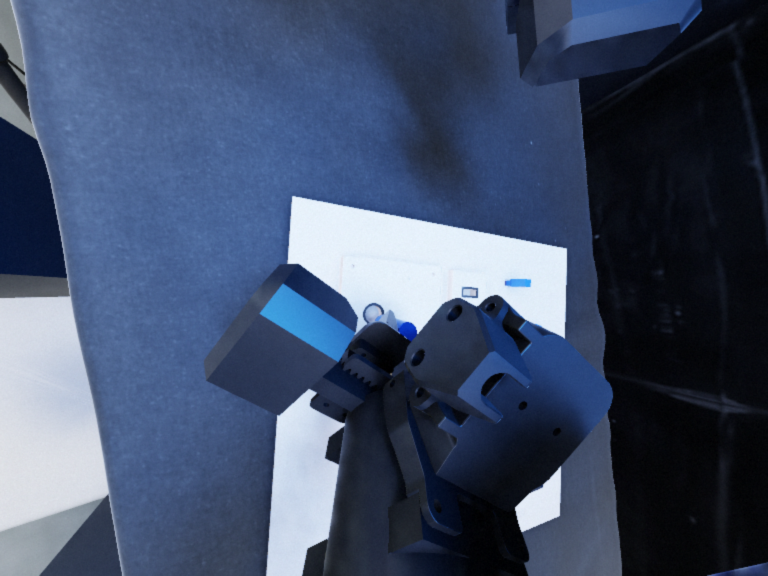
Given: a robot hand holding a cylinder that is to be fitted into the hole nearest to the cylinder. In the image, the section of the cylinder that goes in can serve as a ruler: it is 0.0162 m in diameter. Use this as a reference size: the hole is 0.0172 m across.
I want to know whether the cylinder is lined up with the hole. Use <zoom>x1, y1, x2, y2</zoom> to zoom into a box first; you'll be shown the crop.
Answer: <zoom>320, 260, 420, 360</zoom>
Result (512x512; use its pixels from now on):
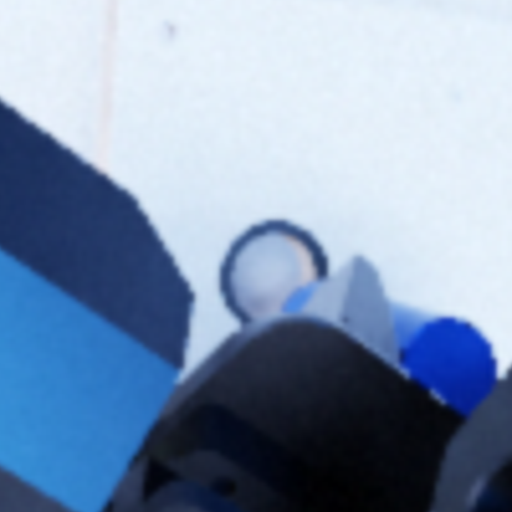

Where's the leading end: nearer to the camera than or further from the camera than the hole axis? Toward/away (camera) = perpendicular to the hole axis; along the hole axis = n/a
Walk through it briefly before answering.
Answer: Leading end at (318, 326), hole at (274, 278)
Gap along the axis ≈ 19.3 mm
Pushed straight in, it lands at (279, 314)
Its miss has a component of 14.5 px further from the camera
Scale that way ≈ 4.9 px/mm
Offset = 14.5 / 4.9 = 3.0 mm
Answer: further

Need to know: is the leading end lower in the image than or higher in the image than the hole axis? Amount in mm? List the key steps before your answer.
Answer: Leading end at (318, 326), hole at (274, 278)
Gap along the axis ≈ 19.3 mm
Pushed straight in, it lands at (279, 314)
Its miss has a component of 33.7 px toward the bottom of the picture
Scale that way ≈ 5.29 px/mm
Offset = 33.7 / 5.29 = 6.4 mm
Answer: 6.4 mm lower
